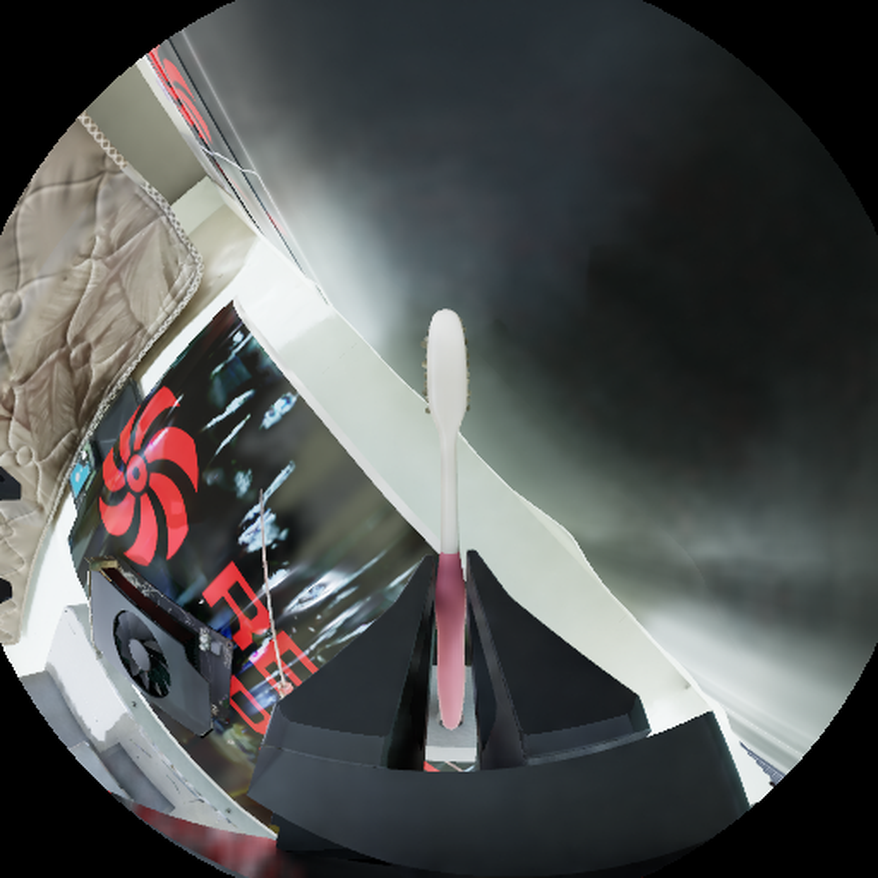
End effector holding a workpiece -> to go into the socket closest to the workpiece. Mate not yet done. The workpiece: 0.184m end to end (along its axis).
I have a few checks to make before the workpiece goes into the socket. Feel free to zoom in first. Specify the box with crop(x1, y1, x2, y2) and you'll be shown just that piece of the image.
crop(350, 620, 530, 800)
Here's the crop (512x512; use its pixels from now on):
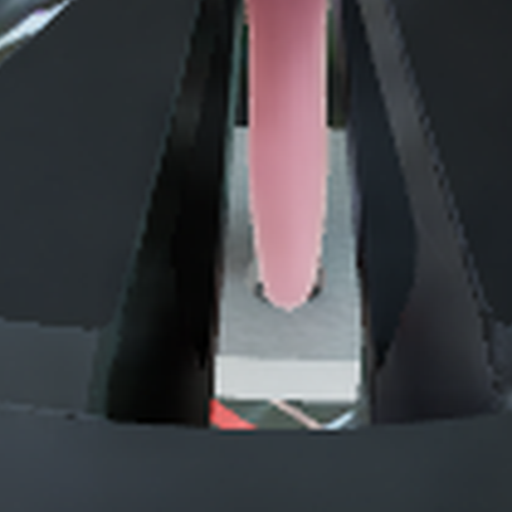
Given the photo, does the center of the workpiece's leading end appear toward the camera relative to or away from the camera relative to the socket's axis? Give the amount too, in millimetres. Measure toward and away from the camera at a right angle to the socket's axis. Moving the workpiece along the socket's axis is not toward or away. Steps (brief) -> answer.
Leading end at (288,303), socket at (286,276)
Gap along the axis ≈ 1.4 mm
Pushed straight in, it lands at (288,306)
Its miss has a component of 30.6 px toward the camera
Scale that way ≈ 4.35 px/mm
Offset = 30.6 / 4.35 = 7.0 mm
Answer: toward, 7.0 mm
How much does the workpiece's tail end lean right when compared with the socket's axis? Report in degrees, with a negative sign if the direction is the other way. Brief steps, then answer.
Leading end at (288,303)
50 mm back along its center line: (287,142)
If it were straight, that would be at (286,155)
The difference has a component of 1.1 px right
At about 6.98 px/mm, that's 1.1 / 6.98 = 0.2 mm
Its tail end leans asin(0.2 / 50) = 0° that way
Answer: 0
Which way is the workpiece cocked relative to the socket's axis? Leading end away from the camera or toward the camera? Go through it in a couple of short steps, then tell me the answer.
Leading end at (288,303)
50 mm back along its center line: (287,142)
If it were straight, that would be at (286,155)
The difference has a component of 13.9 px away from the camera
At about 5.16 px/mm, that's 13.9 / 5.16 = 2.7 mm
Its tail end leans asin(2.7 / 50) = 3° that way, so its leading end points toward the camera
Answer: toward
